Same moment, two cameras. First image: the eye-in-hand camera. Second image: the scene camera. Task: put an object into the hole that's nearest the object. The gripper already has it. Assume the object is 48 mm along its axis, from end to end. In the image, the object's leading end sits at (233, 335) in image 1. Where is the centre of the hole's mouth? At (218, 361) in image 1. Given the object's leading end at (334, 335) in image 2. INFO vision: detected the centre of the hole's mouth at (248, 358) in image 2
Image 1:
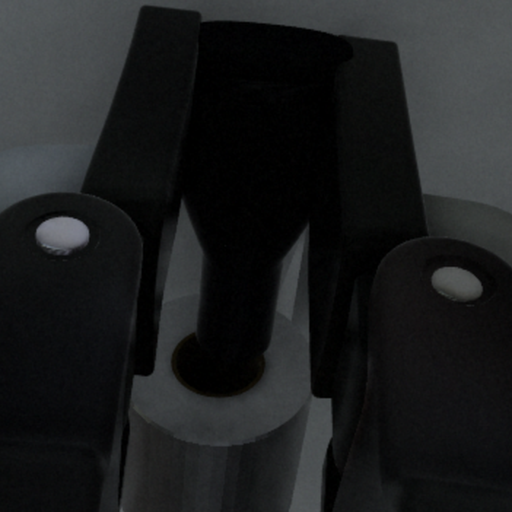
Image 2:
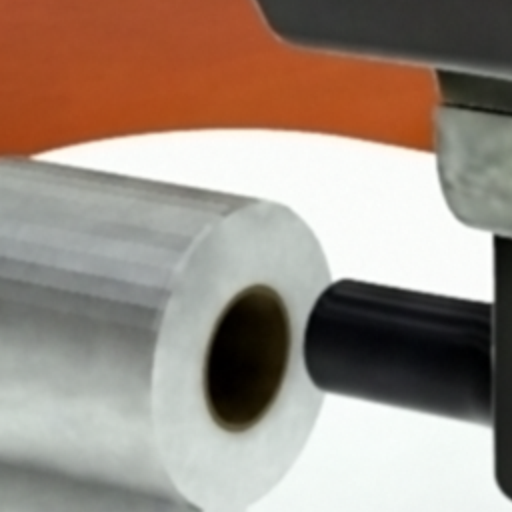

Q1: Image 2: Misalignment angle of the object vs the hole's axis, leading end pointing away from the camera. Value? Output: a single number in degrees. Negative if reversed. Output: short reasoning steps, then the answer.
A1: If it were straight, the object would be seen about 58° from end-on
It's seen about 57° from end-on
Its back end leans 58 - 57 = 1° toward the camera, so its leading end points away from the camera
So: 1
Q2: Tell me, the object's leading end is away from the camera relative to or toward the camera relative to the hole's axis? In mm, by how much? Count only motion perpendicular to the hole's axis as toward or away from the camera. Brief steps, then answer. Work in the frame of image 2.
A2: Image 2: leading end at (334, 335), hole at (248, 358)
Image 1: leading end at (233, 335), hole at (218, 361)
Let g be the gap along the axis, d the offset away from image 2's camera, and s the offset downward in image 2
s ≈ -3.8 mm
In image 2 it looks 7.3 mm out along the axis: 0.83 g + 0.56 d = 7.3
In image 1 it looks 1.8 mm across the axis (right is positive): -0.91 d + 0.41 s = 1.8
Solving: g = 11.3 mm, d = -3.7 mm
So: Toward, 3.7 mm
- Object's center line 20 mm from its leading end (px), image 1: (246, 228)
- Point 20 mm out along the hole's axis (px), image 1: (227, 265)
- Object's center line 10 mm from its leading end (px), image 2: (427, 353)
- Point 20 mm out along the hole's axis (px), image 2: (427, 396)
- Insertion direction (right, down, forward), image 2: [-0.82, -0.17, 0.55]
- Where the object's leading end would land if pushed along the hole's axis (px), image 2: (234, 314)
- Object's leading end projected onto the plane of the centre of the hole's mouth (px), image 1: (228, 387)
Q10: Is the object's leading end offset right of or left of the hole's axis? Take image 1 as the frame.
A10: Right
